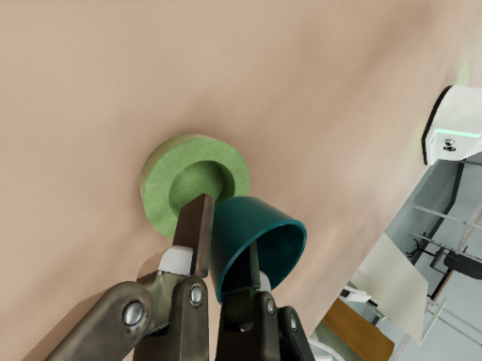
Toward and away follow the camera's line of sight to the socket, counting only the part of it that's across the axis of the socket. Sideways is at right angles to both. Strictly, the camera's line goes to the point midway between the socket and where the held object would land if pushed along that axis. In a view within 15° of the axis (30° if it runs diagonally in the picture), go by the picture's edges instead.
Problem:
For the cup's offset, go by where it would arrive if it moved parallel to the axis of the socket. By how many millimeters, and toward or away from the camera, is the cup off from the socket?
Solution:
13 mm away from the camera.
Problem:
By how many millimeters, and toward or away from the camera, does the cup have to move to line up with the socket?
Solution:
13 mm toward the camera.
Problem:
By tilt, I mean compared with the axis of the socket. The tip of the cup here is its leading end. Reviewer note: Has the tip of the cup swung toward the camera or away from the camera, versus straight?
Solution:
The tip has swung 7° toward the camera.
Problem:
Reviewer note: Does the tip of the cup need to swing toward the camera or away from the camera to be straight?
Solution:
The tip needs to swing 7° away from the camera.
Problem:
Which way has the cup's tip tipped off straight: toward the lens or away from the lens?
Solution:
Toward the lens, by 7°.
